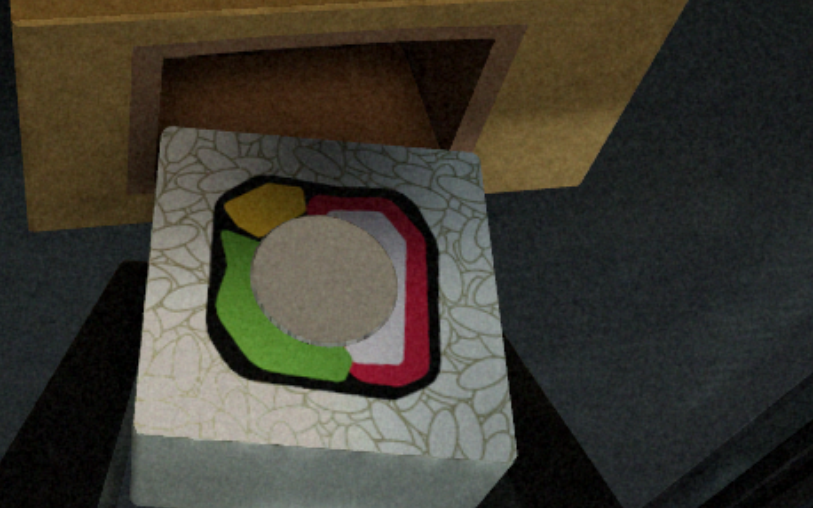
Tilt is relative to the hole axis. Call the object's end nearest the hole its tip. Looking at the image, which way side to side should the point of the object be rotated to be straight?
Left
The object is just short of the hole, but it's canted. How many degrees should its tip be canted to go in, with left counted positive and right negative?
+12°
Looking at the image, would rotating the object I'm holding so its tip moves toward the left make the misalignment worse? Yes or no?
No
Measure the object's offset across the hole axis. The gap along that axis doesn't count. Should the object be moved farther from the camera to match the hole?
No
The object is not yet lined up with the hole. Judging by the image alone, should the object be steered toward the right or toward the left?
Toward the right
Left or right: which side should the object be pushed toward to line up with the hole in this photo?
right
